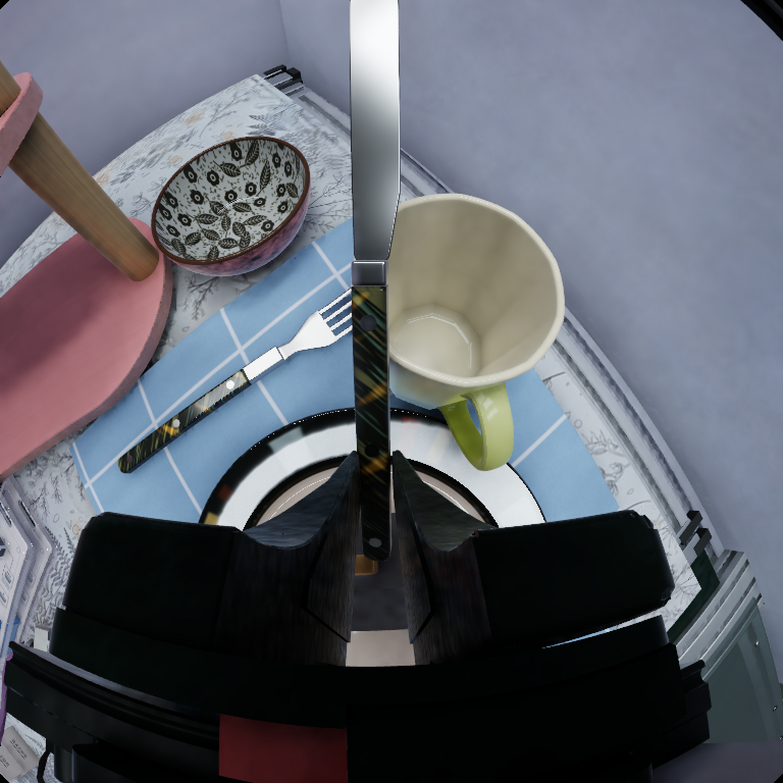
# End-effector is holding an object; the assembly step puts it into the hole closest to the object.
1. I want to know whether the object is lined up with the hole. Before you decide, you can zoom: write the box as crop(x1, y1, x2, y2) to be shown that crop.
crop(330, 480, 440, 590)
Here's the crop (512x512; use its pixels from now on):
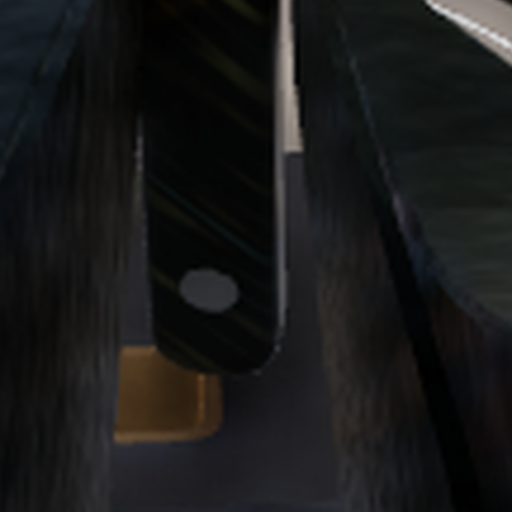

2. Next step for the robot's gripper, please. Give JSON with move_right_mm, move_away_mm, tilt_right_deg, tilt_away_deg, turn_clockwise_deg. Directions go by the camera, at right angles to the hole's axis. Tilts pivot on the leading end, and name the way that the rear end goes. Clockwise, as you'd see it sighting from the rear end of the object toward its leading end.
{"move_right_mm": -9.1, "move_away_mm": -1.7, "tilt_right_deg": 1, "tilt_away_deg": 1, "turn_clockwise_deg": -10}

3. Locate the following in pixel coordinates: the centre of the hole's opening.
[128, 393]

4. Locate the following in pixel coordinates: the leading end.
[219, 352]

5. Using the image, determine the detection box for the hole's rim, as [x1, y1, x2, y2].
[52, 354, 204, 433]

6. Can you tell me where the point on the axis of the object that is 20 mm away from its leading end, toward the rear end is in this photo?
[213, 204]

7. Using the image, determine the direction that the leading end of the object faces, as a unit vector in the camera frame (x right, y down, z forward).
[0.00, 0.93, 0.37]

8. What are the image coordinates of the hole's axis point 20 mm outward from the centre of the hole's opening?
[117, 248]

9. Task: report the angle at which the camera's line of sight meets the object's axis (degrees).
43

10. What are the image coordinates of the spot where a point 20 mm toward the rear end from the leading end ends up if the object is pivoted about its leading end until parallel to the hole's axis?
[215, 202]

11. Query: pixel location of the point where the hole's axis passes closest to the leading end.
[126, 368]

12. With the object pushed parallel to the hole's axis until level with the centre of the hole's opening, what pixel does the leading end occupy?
[220, 377]
